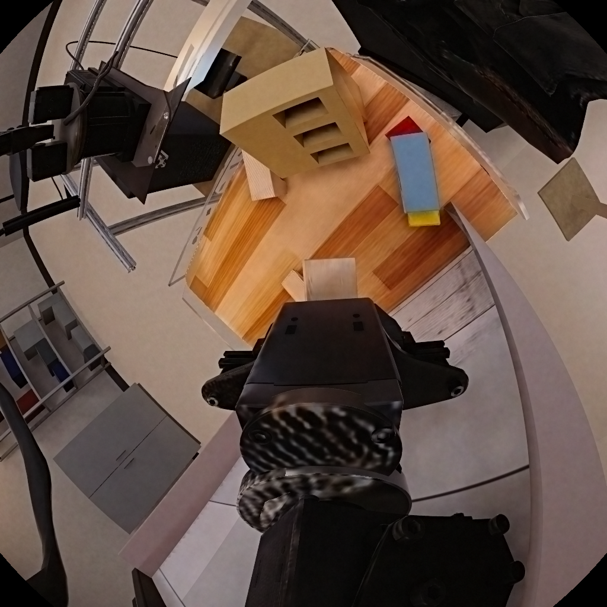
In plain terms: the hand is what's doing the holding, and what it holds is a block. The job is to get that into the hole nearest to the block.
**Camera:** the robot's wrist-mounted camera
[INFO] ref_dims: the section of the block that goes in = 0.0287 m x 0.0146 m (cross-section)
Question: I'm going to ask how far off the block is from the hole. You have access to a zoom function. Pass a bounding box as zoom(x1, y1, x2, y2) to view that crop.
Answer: zoom(170, 40, 480, 350)
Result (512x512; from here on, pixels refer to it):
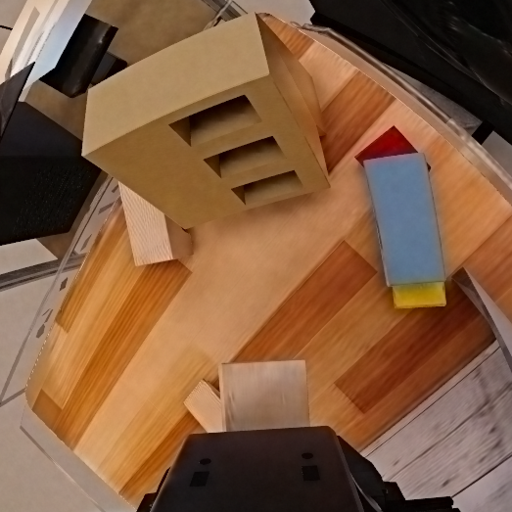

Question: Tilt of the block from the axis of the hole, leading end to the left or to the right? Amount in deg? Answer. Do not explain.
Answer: Right, 1°

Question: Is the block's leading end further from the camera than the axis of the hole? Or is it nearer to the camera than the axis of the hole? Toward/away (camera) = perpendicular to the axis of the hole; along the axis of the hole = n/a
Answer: Nearer

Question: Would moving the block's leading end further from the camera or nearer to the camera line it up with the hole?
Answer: Further

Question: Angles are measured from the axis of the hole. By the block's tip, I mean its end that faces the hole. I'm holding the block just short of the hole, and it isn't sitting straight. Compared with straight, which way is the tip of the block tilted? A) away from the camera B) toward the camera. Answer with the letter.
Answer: B

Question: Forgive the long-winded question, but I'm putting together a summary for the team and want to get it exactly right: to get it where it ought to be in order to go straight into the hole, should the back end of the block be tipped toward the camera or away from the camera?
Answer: Toward

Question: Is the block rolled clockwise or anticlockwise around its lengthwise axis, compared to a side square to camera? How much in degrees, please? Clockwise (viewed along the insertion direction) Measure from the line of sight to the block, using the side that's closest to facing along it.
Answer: Clockwise, 11°

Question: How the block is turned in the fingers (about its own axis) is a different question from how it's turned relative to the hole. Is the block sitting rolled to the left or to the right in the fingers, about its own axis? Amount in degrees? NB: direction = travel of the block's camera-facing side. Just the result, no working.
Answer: Right, 12°

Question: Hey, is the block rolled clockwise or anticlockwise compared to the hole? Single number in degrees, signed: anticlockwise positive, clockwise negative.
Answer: -31
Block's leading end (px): (260, 362)
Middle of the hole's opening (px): (245, 158)
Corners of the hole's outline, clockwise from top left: (202, 159), (272, 135), (286, 158), (221, 178)
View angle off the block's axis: 85°
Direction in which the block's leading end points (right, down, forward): [-0.07, -0.99, -0.07]
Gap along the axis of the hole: 90.4 mm
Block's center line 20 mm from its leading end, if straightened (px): (265, 419)
